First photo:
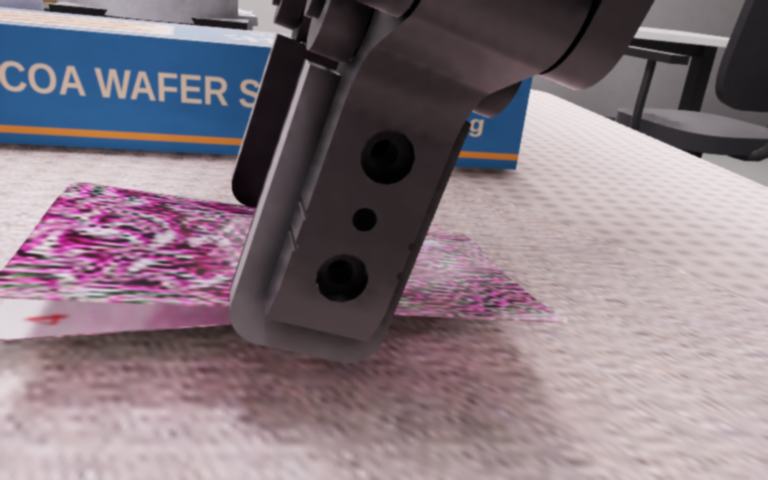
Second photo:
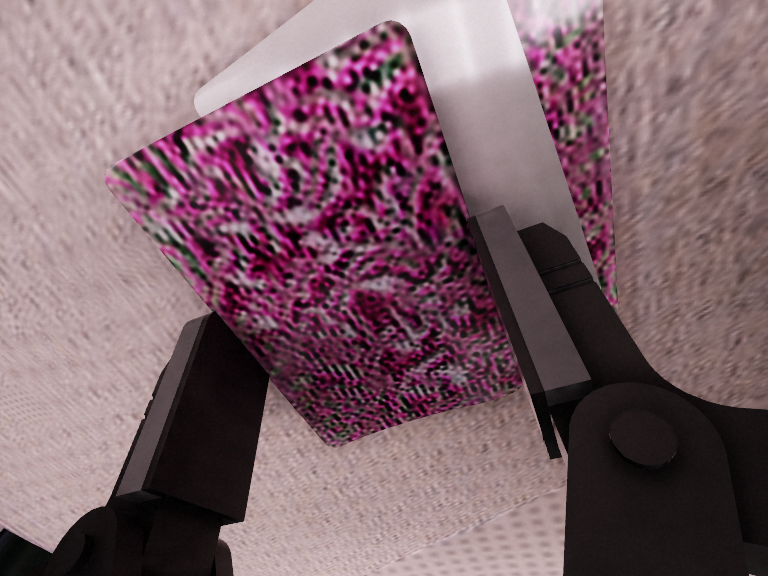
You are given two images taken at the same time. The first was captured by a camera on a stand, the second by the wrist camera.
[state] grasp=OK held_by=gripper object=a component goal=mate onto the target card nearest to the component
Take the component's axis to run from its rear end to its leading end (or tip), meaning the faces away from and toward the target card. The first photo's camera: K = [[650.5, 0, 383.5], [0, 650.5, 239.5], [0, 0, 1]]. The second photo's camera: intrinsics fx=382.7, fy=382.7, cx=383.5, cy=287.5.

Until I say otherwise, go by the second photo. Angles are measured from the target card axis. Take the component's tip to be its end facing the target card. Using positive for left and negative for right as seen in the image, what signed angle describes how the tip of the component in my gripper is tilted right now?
6°
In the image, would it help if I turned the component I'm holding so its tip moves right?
Yes
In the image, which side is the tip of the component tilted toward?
Left
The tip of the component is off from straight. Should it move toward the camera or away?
away
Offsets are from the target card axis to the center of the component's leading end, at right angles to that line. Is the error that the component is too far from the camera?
Yes
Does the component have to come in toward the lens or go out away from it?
in
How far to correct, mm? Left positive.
-12.4 mm
